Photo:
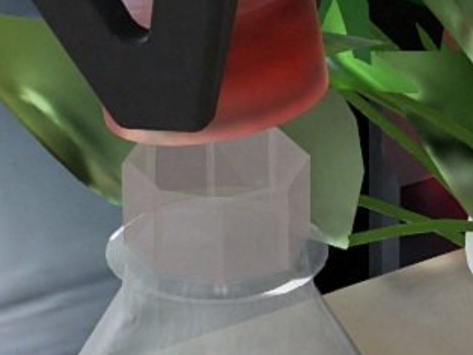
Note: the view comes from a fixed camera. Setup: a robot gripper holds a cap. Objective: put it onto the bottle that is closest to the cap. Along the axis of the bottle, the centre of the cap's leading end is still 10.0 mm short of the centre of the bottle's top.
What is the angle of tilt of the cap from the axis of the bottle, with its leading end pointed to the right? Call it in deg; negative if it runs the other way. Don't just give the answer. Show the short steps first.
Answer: Leading end at [216, 98]
10 mm back along its center line: [204, 34]
If it were straight, that would be at [215, 35]
The difference has a component of 11.2 px to the left
At about 7.01 px/mm, that's 11.2 / 7.01 = 1.6 mm
Its top leans asin(1.6 / 10) = 9° that way, so its leading end points to the right
=> 9
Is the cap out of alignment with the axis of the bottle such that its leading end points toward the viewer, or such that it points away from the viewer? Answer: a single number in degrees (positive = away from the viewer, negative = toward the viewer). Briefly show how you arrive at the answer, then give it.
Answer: Leading end at [216, 98]
10 mm back along its center line: [204, 34]
If it were straight, that would be at [215, 35]
The difference has a component of 2.1 px away from the viewer
At about 3.03 px/mm, that's 2.1 / 3.03 = 0.7 mm
Its top leans asin(0.7 / 10) = 4° that way, so its leading end points toward the viewer
=> -4
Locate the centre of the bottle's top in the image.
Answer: [216, 159]
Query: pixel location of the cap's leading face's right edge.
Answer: [328, 80]
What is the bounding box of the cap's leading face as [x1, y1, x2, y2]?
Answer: [105, 53, 328, 145]
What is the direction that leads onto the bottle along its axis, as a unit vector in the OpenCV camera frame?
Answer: [0.02, 0.89, 0.46]
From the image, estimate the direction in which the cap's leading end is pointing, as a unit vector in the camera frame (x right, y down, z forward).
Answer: [0.18, 0.90, 0.39]
